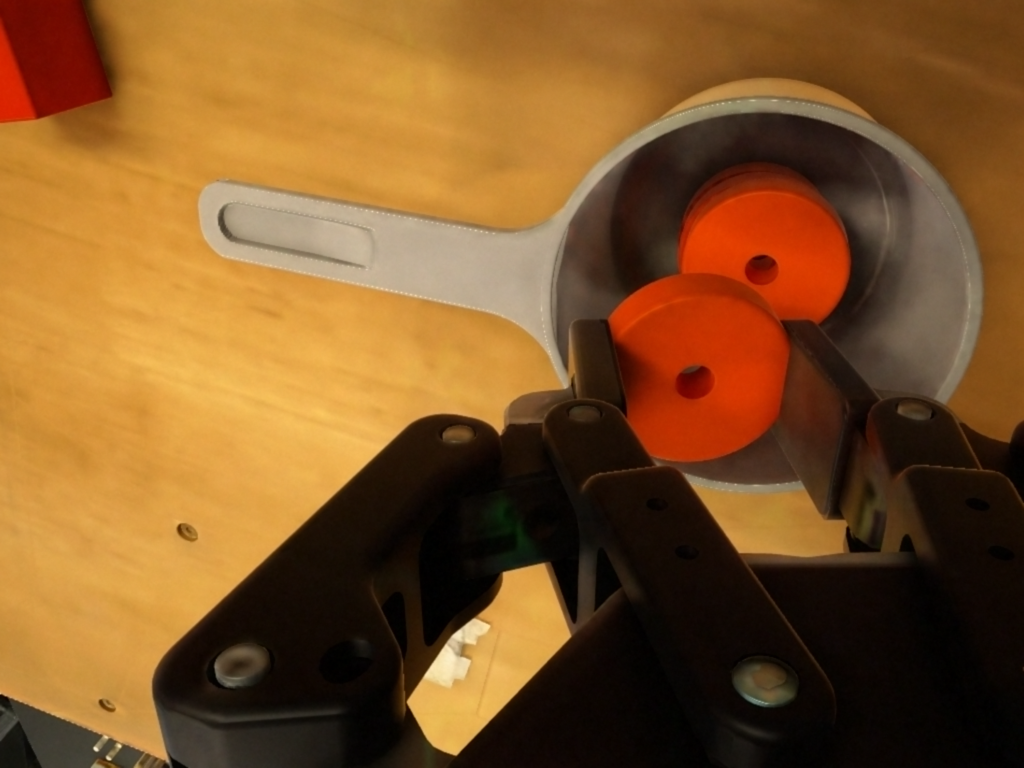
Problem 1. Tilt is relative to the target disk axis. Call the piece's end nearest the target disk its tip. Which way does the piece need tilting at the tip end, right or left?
Right
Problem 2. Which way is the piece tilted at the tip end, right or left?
Left
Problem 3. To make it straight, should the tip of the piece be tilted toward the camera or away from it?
The tip should be tilted 2° away from the camera.
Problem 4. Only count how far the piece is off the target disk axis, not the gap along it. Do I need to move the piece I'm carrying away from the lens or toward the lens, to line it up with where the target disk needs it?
I need to move it toward the lens.
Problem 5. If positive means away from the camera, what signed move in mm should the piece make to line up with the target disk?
-5 mm
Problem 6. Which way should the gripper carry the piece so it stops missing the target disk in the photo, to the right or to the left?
It should carry it to the right.
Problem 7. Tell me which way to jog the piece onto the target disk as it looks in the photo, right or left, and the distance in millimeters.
Right, 13 millimeters
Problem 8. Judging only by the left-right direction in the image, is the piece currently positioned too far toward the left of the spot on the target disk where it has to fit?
Yes
